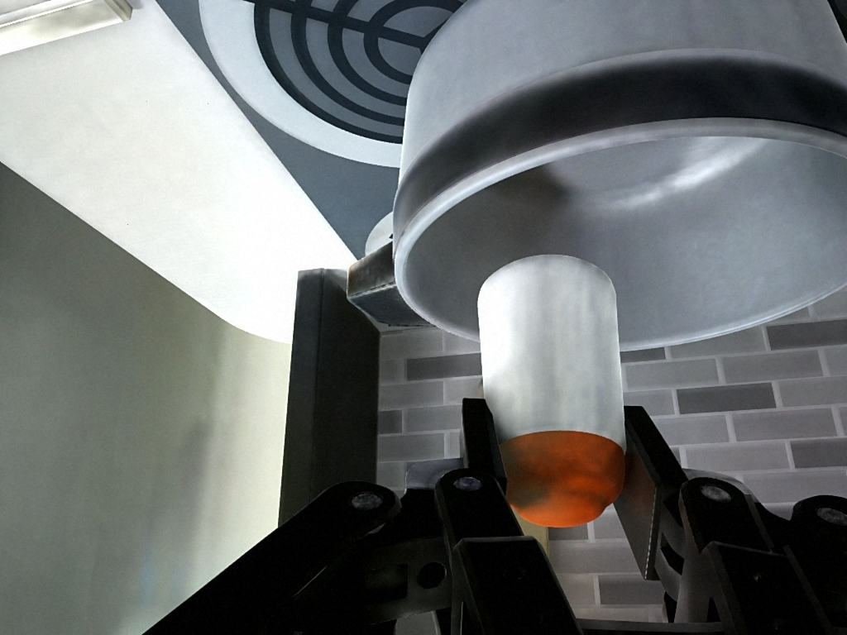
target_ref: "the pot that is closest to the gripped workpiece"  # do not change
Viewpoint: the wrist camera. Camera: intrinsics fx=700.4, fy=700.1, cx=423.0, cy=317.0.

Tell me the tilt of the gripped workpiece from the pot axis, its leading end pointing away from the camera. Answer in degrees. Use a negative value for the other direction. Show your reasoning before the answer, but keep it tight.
If it were straight, the gripped workpiece would be seen about 66° from end-on
It's seen about 54° from end-on
Its rear end leans 66 - 54 = 12° toward the camera, so its leading end points away from the camera
=> 12
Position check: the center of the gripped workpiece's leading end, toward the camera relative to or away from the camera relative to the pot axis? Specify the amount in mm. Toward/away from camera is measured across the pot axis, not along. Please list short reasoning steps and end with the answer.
Leading end at (545, 291), pot at (629, 276)
Gap along the axis ≈ 4.8 mm
Pushed straight in, it lands at (543, 274)
Its miss has a component of 11.4 px toward the camera
Scale that way ≈ 1.6 px/mm
Offset = 11.4 / 1.6 = 7.1 mm
=> Toward, 7.1 mm
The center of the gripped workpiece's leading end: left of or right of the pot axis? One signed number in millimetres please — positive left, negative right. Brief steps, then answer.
Leading end at (545, 291), pot at (629, 276)
Gap along the axis ≈ 4.8 mm
Pushed straight in, it lands at (543, 274)
Its miss has a component of 84.8 px left
Scale that way ≈ 3.91 px/mm
Offset = 84.8 / 3.91 = 21.7 mm
=> 21.7
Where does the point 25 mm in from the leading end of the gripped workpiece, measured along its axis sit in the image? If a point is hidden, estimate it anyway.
(550, 375)
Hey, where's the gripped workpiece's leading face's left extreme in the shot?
(481, 298)
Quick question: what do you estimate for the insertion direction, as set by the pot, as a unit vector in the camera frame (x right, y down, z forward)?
[-0.01, -0.93, 0.38]
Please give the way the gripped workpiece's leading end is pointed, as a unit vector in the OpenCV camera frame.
[0.04, -0.83, 0.56]
